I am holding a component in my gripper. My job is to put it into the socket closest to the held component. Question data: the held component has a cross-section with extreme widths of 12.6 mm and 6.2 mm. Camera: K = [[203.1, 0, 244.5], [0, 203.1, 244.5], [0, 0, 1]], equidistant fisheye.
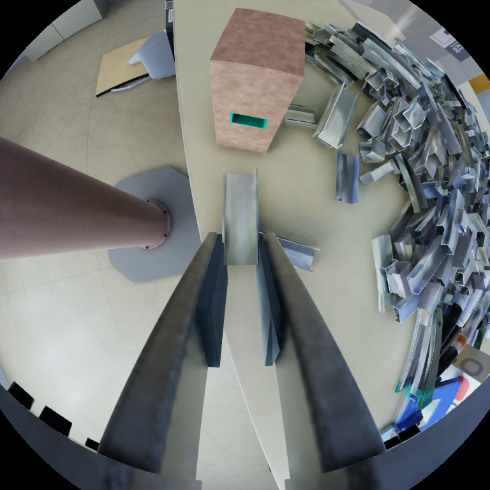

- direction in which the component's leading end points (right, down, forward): [-0.01, -1.00, 0.08]
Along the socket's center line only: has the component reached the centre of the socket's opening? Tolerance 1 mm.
no
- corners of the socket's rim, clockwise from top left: [232, 113], [266, 119], [263, 128], [231, 122]
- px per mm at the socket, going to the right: 2.4
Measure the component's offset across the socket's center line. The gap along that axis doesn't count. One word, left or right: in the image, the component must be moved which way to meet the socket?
left
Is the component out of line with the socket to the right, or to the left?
right
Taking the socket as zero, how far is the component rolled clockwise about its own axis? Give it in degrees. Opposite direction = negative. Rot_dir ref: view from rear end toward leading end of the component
-4
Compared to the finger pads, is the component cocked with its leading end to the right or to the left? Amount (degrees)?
0°
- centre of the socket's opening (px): [248, 120]
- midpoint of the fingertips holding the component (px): [241, 258]
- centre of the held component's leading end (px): [240, 171]
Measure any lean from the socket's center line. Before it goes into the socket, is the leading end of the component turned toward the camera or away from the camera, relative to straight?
away
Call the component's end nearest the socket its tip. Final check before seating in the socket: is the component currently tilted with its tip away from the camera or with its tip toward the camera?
It is tilted with its tip 7° away from the camera.
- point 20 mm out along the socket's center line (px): [240, 162]
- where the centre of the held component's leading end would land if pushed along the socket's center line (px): [250, 120]
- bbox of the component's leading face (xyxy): [223, 167, 257, 174]
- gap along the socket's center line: 23.7 mm
